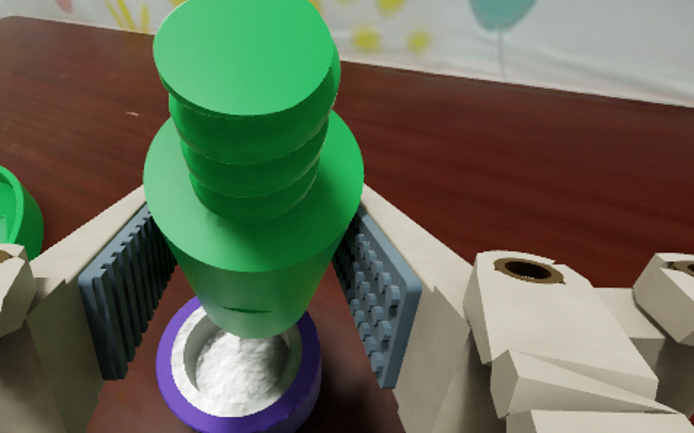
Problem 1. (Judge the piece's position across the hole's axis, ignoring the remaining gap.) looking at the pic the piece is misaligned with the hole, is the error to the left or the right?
to the right

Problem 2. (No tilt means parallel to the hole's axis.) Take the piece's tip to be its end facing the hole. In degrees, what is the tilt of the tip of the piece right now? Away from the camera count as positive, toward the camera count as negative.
+18.2°

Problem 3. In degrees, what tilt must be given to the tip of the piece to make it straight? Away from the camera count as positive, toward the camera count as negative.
-18.2°

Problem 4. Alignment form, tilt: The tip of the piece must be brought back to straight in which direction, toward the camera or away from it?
The tip must be brought back 18.2° toward the camera.

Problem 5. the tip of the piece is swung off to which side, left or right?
left

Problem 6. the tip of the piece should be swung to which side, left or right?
right

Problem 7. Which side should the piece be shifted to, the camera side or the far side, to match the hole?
The camera side, 9.4 mm.

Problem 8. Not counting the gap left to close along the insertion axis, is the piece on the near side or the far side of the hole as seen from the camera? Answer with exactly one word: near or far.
far
